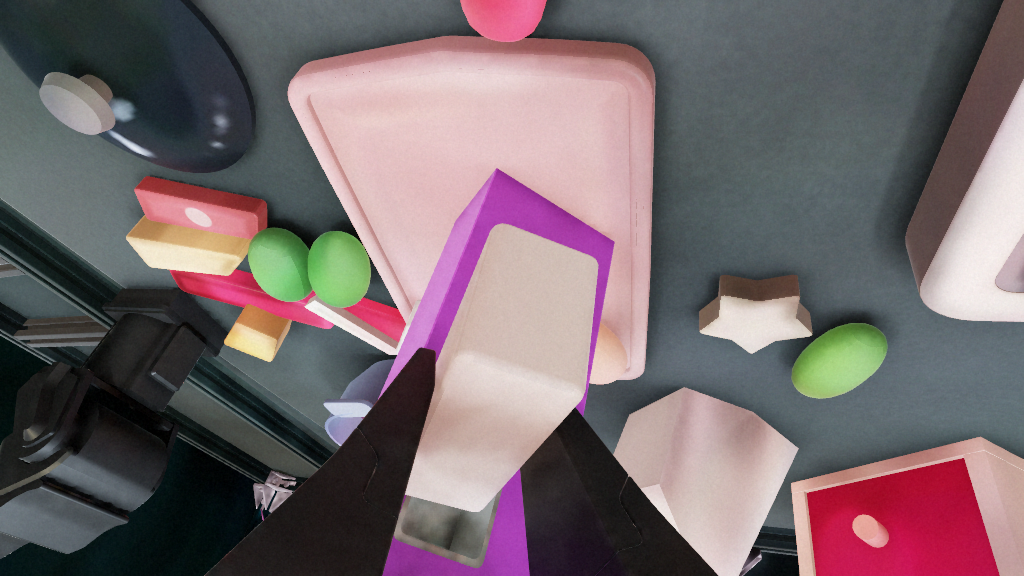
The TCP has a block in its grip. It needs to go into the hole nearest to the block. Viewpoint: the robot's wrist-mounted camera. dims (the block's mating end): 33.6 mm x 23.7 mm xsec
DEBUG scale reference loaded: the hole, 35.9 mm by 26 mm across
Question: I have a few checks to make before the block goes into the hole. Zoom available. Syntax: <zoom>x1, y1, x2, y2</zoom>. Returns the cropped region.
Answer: <zoom>280, 66, 790, 576</zoom>
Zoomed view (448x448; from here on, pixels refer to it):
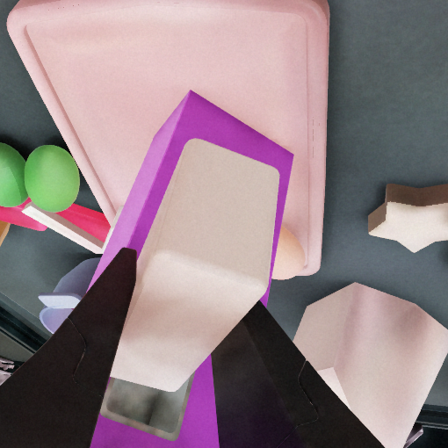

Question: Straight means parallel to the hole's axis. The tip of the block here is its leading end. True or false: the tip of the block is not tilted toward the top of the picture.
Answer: True

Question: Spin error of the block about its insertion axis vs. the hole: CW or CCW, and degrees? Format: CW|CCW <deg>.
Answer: CCW 3

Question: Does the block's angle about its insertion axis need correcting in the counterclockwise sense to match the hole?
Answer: No.

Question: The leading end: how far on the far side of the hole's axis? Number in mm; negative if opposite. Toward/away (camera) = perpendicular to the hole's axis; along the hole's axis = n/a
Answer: -6.1

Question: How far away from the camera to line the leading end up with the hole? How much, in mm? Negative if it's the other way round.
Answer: 6.1

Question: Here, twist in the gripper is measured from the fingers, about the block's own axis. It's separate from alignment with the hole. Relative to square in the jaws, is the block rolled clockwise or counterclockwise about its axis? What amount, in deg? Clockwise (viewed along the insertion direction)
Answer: Clockwise, 7 deg

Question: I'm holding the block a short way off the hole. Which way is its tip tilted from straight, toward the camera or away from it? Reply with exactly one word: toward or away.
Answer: away
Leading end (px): (151, 333)
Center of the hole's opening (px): (156, 369)
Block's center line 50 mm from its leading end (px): (198, 256)
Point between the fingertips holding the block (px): (184, 268)
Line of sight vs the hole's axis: 26 deg
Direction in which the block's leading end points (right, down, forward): [-0.31, 0.58, 0.75]
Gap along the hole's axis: 19.0 mm
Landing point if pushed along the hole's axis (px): (129, 346)
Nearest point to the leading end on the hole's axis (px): (181, 359)
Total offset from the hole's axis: 12.7 mm
